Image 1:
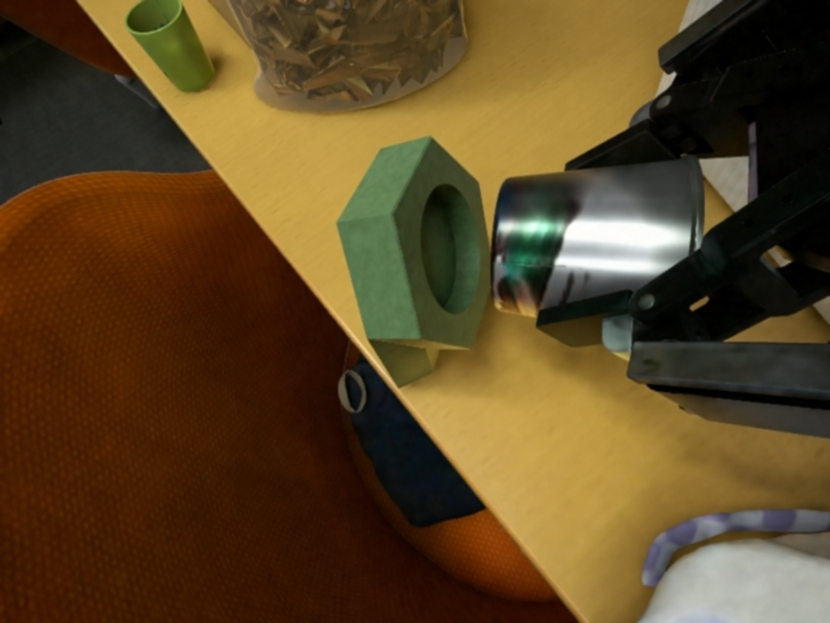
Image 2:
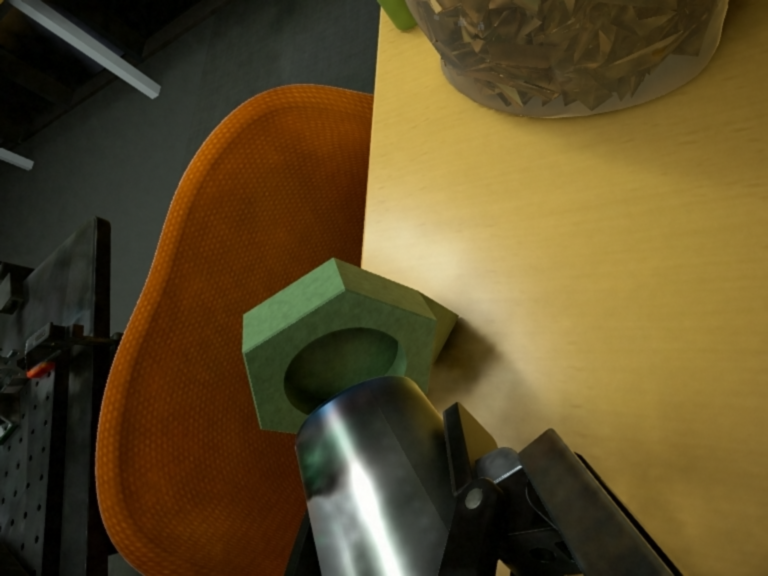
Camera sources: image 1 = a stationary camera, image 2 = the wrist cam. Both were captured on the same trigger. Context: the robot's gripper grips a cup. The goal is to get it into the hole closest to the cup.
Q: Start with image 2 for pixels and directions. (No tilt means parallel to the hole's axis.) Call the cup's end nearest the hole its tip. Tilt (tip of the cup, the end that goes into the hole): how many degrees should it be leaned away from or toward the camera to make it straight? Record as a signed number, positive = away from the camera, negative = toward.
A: 13°
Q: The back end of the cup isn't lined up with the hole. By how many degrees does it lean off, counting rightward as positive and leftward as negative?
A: +9°
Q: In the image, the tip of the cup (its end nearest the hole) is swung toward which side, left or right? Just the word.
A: left
